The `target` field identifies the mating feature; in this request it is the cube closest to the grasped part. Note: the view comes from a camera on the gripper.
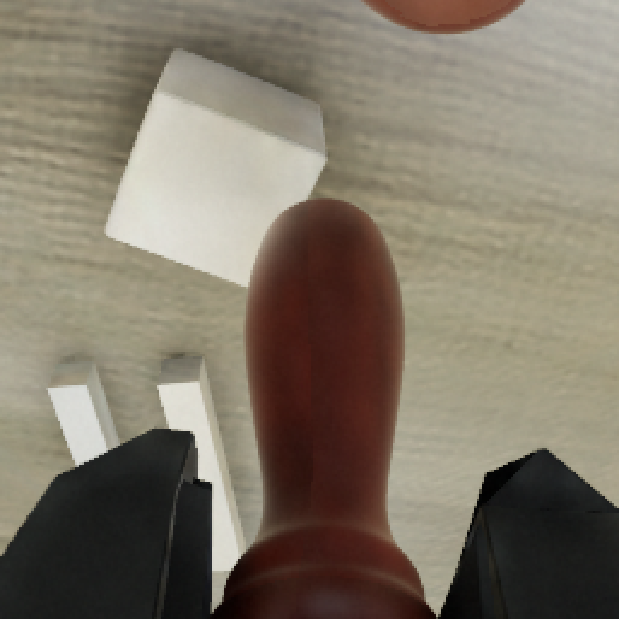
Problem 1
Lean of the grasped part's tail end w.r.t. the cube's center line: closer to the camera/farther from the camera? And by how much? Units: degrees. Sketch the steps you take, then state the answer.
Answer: If it were straight, the grasped part would be seen about 29° from end-on
It's seen about 27° from end-on
Its tail end leans 29 - 27 = 2° closer to the camera, so its leading end points farther from the camera
=> 2 degrees closer
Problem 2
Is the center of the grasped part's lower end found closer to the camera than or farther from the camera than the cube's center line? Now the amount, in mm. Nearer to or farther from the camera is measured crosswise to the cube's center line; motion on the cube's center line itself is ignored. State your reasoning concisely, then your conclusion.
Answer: Leading end at x=323, y=252, cube at x=210, y=198
Gap along the axis ≈ 24.1 mm
Pushed straight on, it lands at x=318, y=181
Its miss has a component of 24.6 px closer to the camera
Scale that way ≈ 5.53 px/mm
Offset = 24.6 / 5.53 = 4.4 mm
=> 4.4 mm closer
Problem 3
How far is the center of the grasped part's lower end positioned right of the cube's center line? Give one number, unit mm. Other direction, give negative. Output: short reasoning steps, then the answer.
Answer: Leading end at x=323, y=252, cube at x=210, y=198
Gap along the axis ≈ 24.1 mm
Pushed straight on, it lands at x=318, y=181
Its miss has a component of 106.6 px right
Scale that way ≈ 6.13 px/mm
Offset = 106.6 / 6.13 = 17.4 mm
=> +17.4
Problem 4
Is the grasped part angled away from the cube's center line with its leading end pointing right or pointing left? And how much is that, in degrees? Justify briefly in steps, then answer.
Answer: Leading end at x=323, y=252
50 mm back along its center line: x=324, y=530
If it were straight, that would be at x=339, y=540
The difference has a component of 17.2 px left
At about 11.77 px/mm, that's 17.2 / 11.77 = 1.5 mm
Its tail end leans asin(1.5 / 50) = 2° that way, so its leading end points right
=> 2 degrees right
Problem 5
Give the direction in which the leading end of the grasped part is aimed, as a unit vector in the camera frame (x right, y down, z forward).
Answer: [0.07, -0.60, 0.80]
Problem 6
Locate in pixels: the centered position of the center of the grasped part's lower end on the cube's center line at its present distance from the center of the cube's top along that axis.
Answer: x=194, y=270
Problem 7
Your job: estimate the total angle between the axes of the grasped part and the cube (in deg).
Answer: 2
